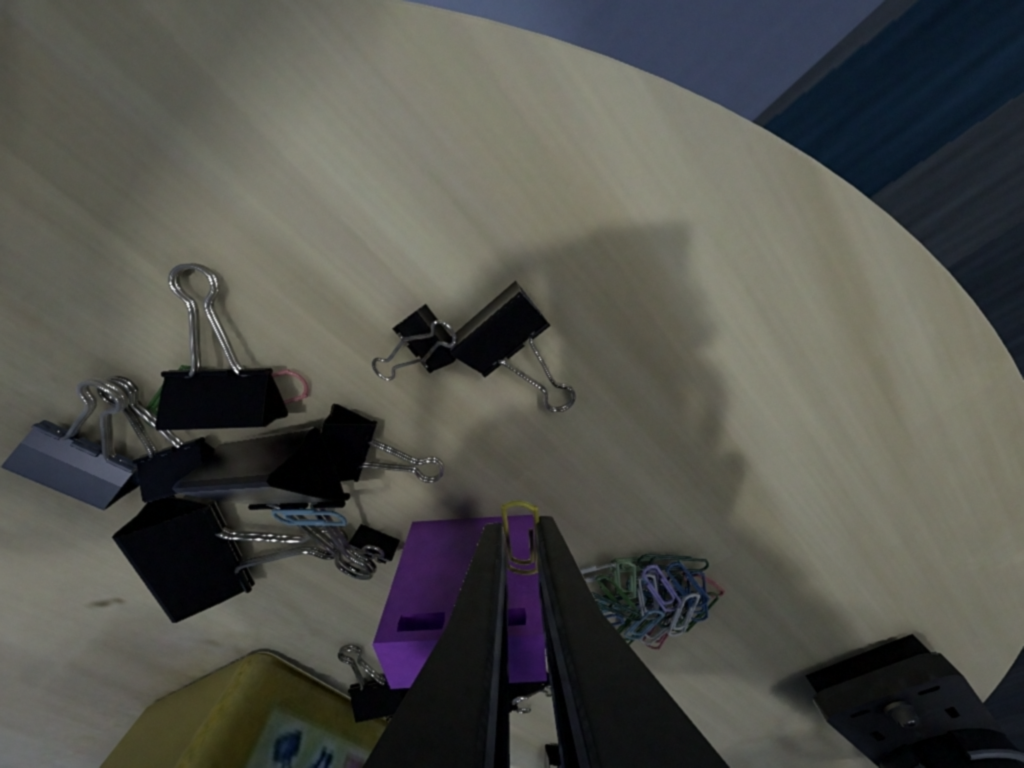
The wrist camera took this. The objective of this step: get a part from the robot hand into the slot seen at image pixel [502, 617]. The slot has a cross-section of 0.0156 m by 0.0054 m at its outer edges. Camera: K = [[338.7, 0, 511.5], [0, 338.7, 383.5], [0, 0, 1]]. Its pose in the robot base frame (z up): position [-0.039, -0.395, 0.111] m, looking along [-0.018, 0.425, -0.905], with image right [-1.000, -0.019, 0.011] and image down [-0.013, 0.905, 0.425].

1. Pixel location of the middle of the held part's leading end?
[522, 573]
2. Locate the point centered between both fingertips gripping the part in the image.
[519, 532]
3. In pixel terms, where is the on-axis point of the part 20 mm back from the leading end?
[519, 543]
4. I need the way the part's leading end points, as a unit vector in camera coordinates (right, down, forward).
[0.06, 0.79, 0.62]
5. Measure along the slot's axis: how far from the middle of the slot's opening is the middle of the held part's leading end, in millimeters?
12 mm
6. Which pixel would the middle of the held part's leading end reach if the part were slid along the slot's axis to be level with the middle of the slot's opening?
[524, 597]
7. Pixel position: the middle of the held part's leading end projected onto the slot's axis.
[499, 593]
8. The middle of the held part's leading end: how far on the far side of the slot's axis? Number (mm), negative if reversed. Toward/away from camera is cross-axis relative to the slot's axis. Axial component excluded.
6
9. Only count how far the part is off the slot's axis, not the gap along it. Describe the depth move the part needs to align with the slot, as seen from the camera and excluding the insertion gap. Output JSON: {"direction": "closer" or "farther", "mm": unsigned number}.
{"direction": "closer", "mm": 6}
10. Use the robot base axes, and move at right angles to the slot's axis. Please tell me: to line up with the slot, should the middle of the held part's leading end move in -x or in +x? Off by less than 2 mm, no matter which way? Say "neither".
+x
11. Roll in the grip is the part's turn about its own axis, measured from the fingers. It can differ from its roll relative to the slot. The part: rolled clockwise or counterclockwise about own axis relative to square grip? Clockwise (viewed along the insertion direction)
Clockwise
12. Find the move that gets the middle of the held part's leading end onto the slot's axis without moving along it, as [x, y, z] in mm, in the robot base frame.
[7.5, 0.7, 6.3]
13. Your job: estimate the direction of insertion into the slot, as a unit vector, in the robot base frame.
[-0.09, 1.00, 0.00]
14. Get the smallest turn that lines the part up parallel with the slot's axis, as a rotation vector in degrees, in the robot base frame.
[13, 1, 0]
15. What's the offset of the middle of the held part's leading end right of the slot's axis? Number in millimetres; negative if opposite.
8
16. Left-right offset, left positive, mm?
-8 mm
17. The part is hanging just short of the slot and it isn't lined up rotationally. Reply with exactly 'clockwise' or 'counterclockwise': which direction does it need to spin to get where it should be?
counterclockwise
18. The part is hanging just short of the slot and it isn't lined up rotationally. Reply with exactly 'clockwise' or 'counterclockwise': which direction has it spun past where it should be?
clockwise
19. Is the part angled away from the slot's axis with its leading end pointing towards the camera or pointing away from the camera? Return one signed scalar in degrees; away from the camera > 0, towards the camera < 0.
12.9
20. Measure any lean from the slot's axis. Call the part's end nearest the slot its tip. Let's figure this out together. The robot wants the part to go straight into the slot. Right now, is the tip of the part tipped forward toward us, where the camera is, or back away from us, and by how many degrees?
Back away from us, 12.9 degrees.
